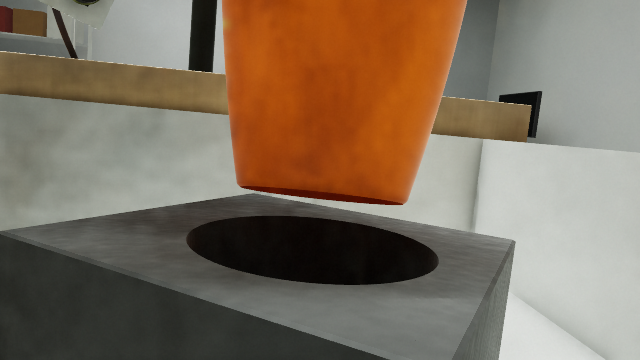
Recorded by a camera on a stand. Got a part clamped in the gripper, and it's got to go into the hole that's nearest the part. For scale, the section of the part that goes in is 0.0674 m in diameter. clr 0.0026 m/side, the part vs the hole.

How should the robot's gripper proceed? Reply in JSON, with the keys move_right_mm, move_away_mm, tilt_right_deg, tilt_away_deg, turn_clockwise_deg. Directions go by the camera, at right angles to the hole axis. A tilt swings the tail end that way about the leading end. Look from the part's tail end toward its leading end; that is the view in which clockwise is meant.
{"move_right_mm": -1.2, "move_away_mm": -3.1, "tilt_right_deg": -1, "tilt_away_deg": -11, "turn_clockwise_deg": 0}
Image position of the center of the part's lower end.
[321, 196]
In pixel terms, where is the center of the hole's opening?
[313, 241]
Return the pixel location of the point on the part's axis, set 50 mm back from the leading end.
[338, 35]
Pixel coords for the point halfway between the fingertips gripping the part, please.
[366, 49]
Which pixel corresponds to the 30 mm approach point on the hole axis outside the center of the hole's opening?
[322, 140]
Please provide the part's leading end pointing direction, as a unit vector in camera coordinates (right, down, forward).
[-0.10, 0.99, -0.08]
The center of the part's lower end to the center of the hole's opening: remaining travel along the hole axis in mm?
13.3 mm
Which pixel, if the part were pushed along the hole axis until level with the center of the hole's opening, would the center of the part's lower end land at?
[317, 239]
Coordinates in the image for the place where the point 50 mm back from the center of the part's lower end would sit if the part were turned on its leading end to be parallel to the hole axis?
[337, 24]
